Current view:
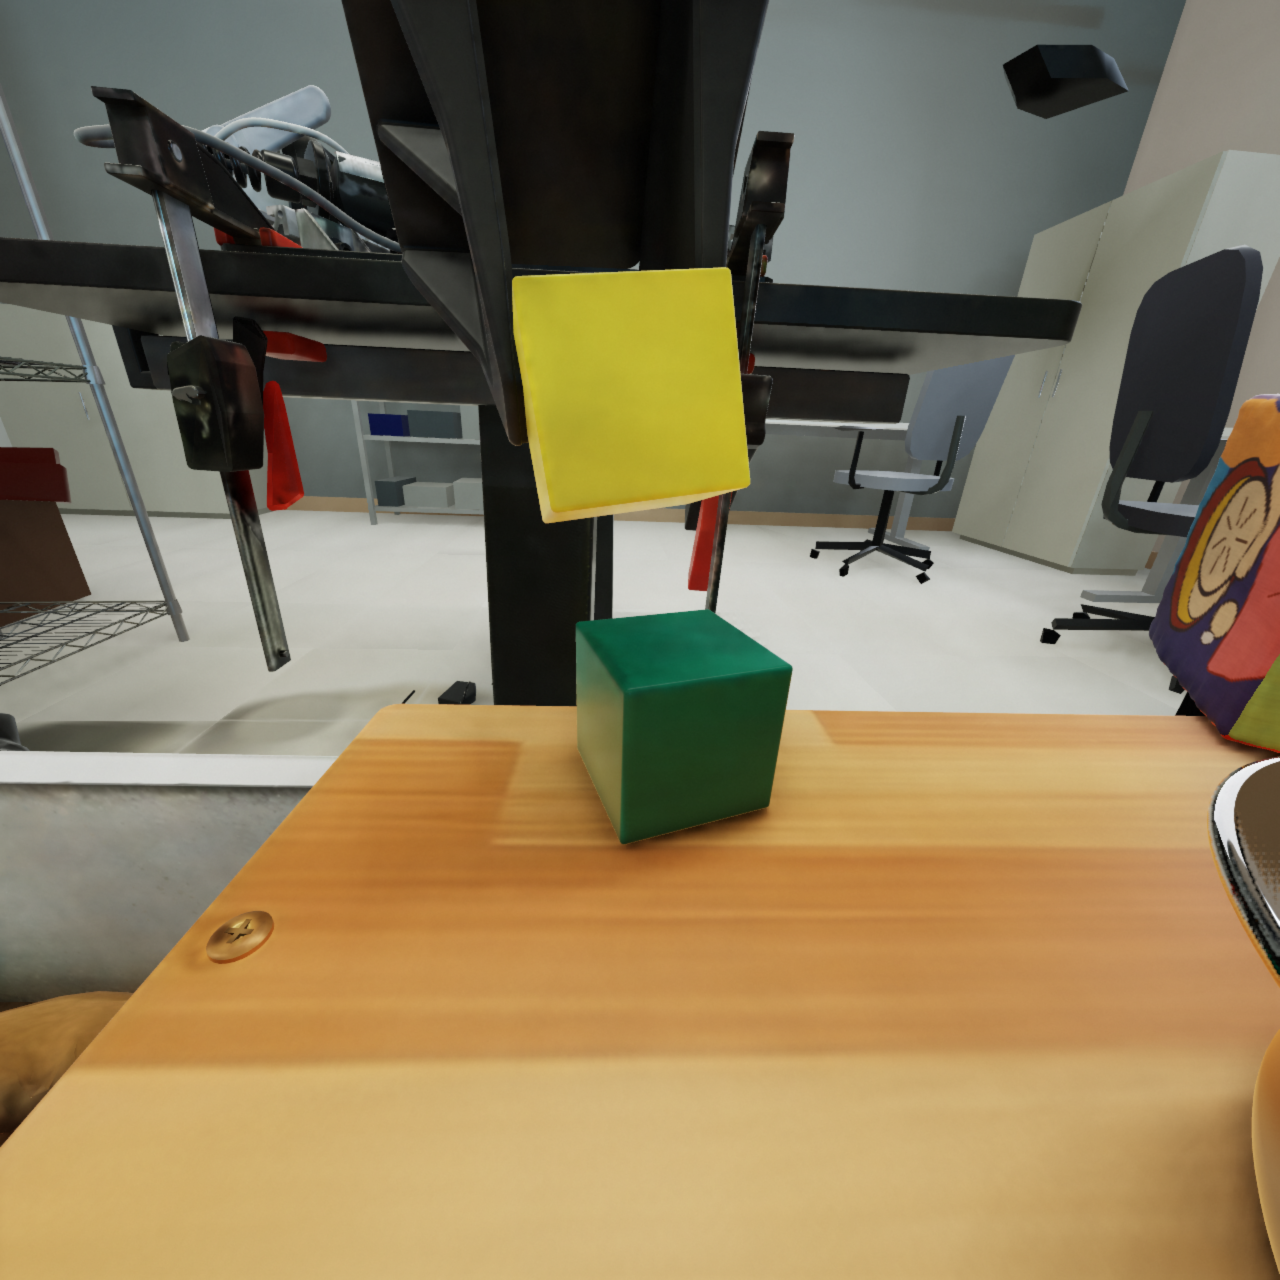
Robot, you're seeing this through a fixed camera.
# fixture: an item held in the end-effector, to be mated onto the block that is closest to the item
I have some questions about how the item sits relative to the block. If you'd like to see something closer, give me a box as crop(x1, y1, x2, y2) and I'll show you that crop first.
crop(300, 170, 900, 770)
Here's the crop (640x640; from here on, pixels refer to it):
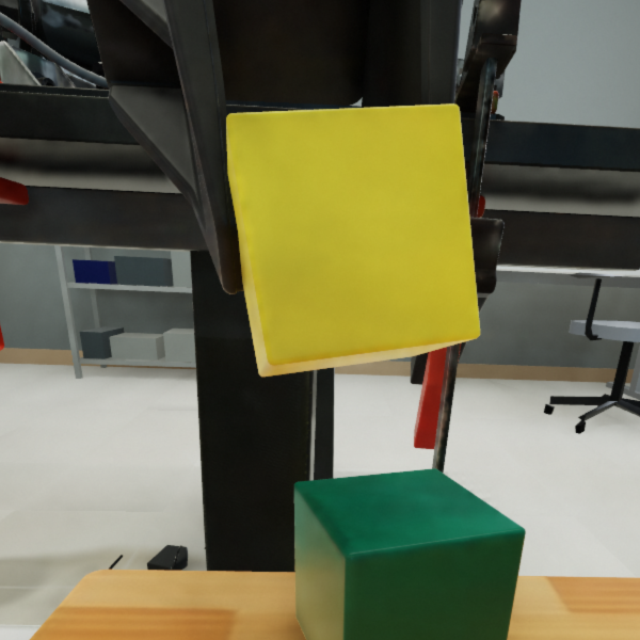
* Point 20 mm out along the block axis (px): (410, 379)
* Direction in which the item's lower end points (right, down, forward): [0.14, 0.97, 0.20]
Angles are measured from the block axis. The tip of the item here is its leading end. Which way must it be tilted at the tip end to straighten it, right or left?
left
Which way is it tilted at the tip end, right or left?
right
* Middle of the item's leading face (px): (356, 360)
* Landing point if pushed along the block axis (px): (351, 488)
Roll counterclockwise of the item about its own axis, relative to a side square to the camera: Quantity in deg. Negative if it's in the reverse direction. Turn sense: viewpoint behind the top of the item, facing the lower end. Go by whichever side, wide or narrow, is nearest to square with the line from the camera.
13
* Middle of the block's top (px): (401, 502)
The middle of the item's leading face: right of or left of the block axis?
Left
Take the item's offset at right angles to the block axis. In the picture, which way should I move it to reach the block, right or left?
right
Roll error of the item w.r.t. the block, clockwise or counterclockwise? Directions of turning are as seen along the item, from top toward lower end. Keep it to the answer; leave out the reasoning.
Clockwise
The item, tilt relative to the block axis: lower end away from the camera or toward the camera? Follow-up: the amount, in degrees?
Toward, 10°
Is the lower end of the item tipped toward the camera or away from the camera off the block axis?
Toward
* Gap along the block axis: 22 mm
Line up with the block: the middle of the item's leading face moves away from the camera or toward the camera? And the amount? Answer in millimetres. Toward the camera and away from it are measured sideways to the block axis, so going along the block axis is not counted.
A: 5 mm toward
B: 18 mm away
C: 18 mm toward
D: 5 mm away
A
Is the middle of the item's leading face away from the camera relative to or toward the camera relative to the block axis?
Away
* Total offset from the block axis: 10 mm
